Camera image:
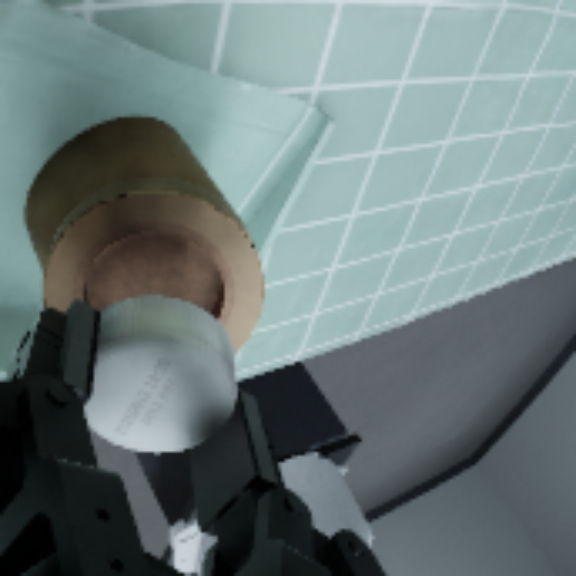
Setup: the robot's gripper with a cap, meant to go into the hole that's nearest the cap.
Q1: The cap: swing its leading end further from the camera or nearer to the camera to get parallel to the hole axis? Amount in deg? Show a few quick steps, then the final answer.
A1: If it were straight, the cap would be seen about 34° from end-on
It's seen about 40° from end-on
Its tail end leans 40 - 34 = 6° further from the camera, so its leading end points nearer to the camera
Answer: 6° further
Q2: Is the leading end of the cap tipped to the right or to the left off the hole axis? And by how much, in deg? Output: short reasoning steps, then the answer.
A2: Leading end at (156, 359)
10 mm back along its center line: (154, 384)
If it were straight, that would be at (157, 381)
The difference has a component of 3.3 px to the left
At about 3.99 px/mm, that's 3.3 / 3.99 = 0.8 mm
Its tail end leans asin(0.8 / 10) = 5° that way, so its leading end points to the right
Answer: 5° right
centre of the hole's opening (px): (153, 297)
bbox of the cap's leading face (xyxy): [78, 294, 235, 414]
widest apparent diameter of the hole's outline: 142 px
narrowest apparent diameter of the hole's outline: 124 px
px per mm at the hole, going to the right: 3.3
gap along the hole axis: 29.0 mm
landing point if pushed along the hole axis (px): (153, 306)
